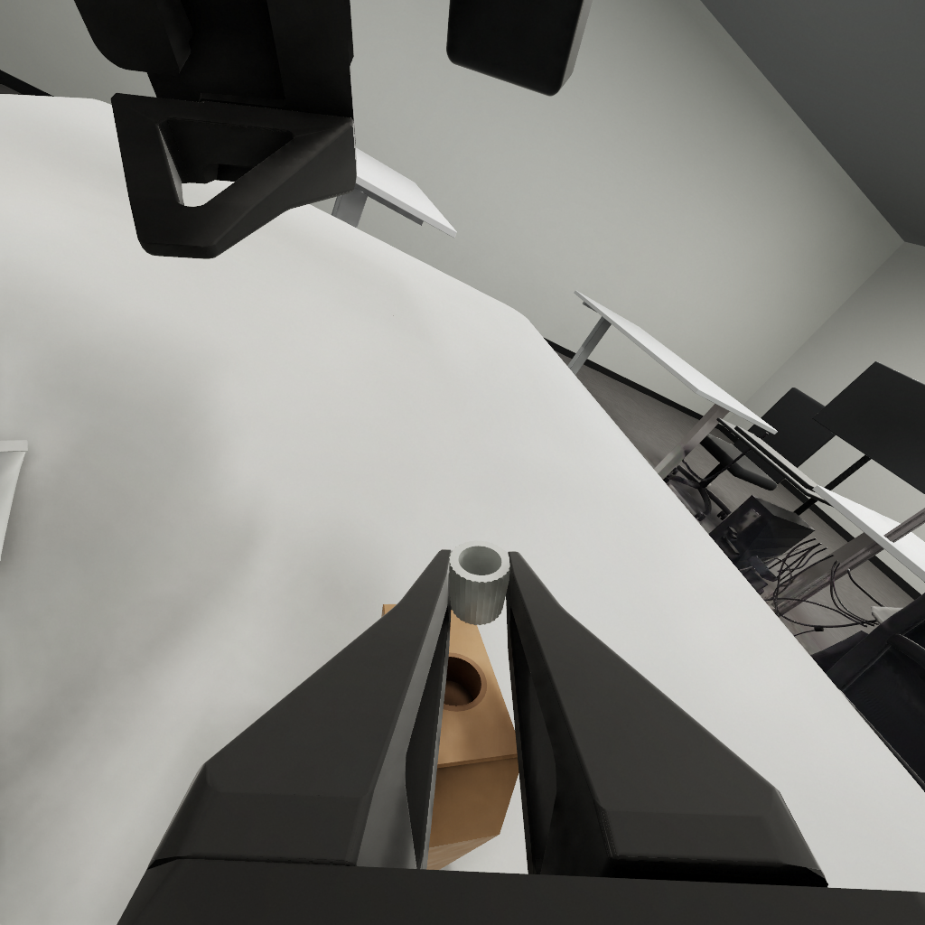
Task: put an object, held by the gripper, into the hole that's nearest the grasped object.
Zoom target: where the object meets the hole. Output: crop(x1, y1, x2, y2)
crop(350, 480, 610, 740)
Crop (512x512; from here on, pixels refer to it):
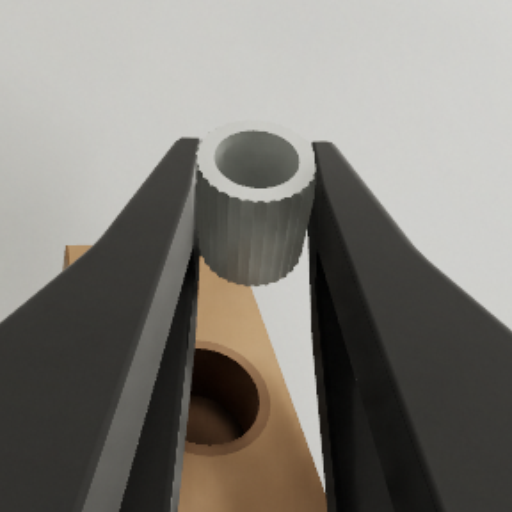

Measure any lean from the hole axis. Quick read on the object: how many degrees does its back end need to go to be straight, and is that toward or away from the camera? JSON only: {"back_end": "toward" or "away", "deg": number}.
{"back_end": "away", "deg": 9}

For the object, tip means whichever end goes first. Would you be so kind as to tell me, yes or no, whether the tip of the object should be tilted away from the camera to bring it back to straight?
No

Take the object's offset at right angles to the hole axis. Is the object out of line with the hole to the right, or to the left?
right

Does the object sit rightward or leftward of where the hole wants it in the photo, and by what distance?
Rightward, 2.1 mm

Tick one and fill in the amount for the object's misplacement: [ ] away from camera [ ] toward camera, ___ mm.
Away from camera, 3.5 mm

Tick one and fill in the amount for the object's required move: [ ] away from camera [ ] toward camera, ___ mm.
Toward camera, 3.5 mm

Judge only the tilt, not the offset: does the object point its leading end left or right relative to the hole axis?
right

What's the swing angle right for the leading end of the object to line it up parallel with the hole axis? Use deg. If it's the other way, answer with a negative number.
-6

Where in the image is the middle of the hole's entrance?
[203, 393]

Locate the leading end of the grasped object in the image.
[249, 248]

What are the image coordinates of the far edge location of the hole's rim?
[212, 350]

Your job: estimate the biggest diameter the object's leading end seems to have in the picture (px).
104 px

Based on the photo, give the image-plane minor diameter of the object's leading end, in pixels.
80 px

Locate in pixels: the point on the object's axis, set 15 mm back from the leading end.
[256, 164]

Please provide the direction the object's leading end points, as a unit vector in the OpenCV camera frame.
[-0.04, 0.88, 0.47]

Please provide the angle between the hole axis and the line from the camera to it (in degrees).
43°

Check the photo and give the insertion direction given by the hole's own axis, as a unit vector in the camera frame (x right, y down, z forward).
[-0.16, 0.92, 0.35]

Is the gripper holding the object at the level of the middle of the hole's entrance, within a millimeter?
no

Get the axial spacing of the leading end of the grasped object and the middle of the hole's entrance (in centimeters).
2.39 cm

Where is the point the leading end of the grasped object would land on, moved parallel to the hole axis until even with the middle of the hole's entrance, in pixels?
[221, 378]

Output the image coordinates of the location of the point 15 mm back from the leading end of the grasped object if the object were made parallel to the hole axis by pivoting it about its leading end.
[269, 156]

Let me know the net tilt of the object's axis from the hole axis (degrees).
10°
